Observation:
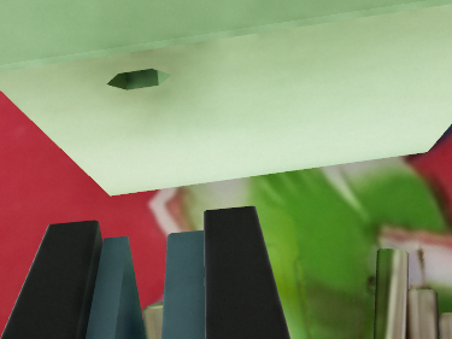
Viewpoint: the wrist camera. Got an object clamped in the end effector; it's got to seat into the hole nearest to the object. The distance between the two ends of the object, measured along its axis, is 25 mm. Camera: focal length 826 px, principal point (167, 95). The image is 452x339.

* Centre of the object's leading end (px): (166, 304)
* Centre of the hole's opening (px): (139, 79)
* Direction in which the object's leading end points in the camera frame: [-0.14, -0.99, 0.06]
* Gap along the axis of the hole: 20.9 mm
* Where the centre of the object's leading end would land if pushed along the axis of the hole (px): (142, 93)
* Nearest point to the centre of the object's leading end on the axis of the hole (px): (164, 301)

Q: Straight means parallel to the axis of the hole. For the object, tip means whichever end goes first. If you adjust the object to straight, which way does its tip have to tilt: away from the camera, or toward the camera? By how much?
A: Away from the camera, 14 degrees

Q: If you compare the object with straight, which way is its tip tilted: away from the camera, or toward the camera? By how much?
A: Toward the camera, 14 degrees

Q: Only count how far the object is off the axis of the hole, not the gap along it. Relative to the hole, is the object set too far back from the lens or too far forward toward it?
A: Too far back from the lens, 4.4 mm.

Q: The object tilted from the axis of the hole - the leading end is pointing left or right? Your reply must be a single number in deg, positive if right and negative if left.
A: -1

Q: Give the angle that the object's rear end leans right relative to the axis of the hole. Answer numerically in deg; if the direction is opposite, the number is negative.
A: 1
